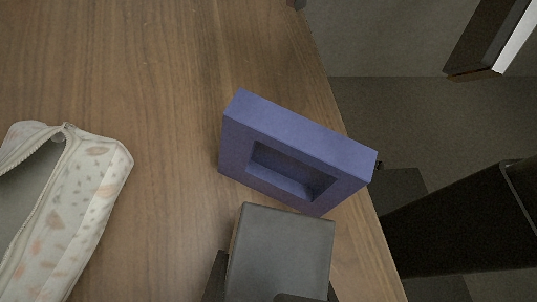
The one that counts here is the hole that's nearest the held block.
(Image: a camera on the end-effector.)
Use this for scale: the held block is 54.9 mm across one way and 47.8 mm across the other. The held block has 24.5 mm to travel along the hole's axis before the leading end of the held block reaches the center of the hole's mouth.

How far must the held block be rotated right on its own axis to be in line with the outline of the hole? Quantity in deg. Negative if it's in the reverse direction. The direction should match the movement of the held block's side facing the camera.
-2

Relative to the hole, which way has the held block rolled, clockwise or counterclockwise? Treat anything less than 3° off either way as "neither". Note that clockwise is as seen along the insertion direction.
neither

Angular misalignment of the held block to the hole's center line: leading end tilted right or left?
left

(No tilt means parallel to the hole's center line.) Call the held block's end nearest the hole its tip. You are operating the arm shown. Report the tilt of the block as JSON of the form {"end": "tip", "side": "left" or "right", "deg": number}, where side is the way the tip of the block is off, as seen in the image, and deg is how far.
{"end": "tip", "side": "left", "deg": 12}

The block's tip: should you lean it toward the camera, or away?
away

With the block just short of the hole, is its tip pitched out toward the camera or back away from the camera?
Out toward the camera

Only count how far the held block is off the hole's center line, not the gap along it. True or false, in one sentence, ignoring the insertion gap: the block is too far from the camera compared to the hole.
True, it is too far from the camera.

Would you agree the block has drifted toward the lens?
No
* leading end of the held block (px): [282, 213]
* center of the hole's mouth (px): [286, 174]
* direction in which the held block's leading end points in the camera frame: [0.19, -0.94, 0.29]
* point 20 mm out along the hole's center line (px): [275, 200]
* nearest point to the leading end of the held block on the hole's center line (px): [272, 206]
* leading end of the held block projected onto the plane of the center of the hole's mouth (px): [294, 181]
